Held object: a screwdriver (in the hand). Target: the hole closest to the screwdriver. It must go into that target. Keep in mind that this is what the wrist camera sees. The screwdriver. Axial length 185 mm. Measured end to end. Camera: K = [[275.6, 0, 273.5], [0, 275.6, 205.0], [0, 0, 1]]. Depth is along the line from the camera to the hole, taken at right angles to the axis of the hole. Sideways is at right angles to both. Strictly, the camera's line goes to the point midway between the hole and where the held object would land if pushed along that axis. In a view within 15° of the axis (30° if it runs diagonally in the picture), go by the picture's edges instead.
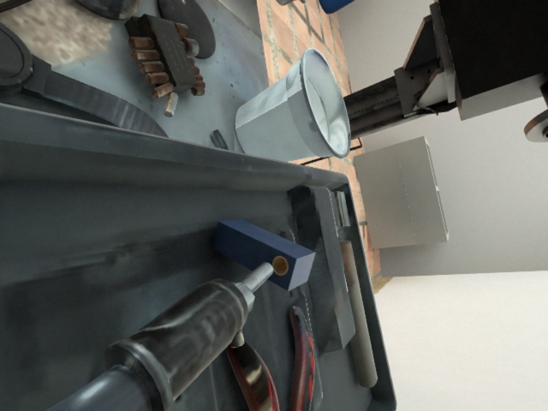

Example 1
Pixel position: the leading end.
(267, 268)

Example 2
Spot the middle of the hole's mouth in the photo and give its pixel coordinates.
(280, 265)

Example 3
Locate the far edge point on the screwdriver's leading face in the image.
(262, 270)

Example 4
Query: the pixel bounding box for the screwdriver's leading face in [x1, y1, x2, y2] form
[261, 261, 273, 274]

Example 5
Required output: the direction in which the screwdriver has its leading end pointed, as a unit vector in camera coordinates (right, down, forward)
[0.46, -0.22, 0.86]

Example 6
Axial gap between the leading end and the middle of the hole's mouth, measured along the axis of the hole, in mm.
14.9 mm

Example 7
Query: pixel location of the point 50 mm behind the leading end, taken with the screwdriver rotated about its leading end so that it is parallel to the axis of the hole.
(190, 294)

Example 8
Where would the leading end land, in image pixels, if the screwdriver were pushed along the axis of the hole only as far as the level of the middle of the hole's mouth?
(282, 263)

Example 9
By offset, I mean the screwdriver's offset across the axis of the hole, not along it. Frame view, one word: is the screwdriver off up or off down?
up

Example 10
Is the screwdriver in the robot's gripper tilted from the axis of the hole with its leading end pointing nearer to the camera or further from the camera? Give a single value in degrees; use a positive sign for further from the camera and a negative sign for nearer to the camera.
0.3

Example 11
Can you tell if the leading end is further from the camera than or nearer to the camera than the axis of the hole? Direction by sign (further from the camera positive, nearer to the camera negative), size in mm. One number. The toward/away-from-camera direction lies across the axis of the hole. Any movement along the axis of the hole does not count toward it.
-2.1

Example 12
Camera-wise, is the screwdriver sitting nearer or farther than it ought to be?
nearer

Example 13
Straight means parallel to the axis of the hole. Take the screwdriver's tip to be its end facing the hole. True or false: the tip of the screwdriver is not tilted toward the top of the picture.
False
